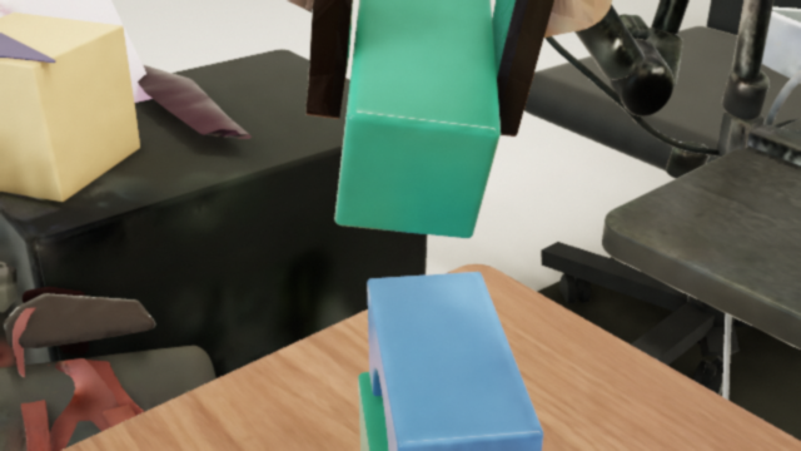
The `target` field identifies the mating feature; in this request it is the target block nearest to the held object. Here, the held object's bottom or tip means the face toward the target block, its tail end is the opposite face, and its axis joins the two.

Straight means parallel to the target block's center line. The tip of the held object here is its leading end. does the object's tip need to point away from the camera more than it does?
no
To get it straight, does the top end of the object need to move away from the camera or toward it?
Away
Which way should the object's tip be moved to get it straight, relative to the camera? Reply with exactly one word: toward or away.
toward
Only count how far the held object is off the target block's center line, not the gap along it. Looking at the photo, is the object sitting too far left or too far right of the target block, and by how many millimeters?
Too far left, 10 mm
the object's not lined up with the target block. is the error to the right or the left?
to the left
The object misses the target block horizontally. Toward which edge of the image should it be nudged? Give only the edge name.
right
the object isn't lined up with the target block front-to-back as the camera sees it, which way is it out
back, away from the camera
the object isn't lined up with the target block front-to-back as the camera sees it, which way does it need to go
forward, toward the camera
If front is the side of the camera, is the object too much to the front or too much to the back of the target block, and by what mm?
Too much to the back, 29 mm.
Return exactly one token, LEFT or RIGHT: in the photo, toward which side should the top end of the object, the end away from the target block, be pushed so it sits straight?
LEFT
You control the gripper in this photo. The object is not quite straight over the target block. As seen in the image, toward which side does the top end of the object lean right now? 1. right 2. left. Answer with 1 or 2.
1
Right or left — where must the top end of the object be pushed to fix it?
It must be pushed to the left.
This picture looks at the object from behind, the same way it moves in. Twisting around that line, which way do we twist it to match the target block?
Counterclockwise.
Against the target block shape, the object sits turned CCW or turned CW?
CW
